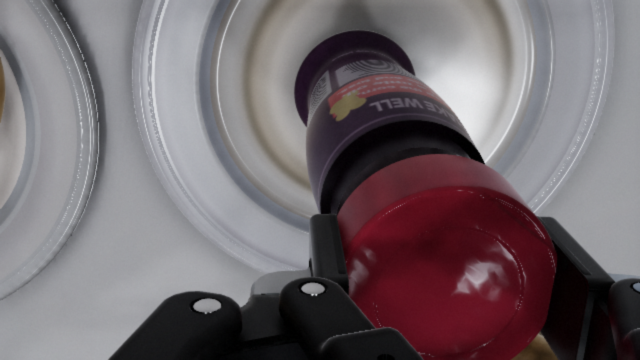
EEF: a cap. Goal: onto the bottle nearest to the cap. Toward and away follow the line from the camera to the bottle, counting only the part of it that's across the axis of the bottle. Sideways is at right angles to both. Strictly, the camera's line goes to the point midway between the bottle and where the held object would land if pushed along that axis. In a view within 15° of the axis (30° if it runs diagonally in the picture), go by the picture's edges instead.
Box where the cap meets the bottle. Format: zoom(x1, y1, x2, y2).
zoom(240, 10, 580, 350)
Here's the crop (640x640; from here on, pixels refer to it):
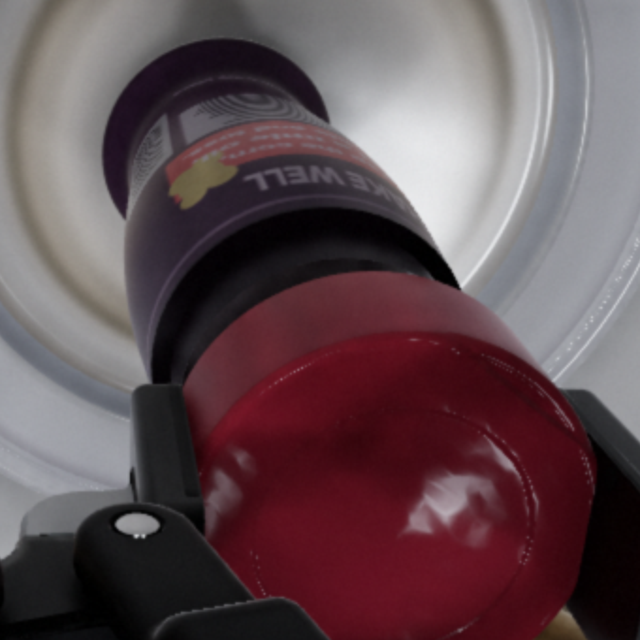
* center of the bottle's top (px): [329, 397]
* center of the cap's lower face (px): [357, 449]
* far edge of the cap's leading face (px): [423, 593]
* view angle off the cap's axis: 30 degrees
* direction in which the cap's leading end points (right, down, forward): [-0.05, -0.38, 0.92]
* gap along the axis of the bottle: 13.9 mm
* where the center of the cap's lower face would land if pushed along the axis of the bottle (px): [332, 396]
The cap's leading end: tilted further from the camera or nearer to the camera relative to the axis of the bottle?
further
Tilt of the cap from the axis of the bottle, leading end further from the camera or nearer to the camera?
further
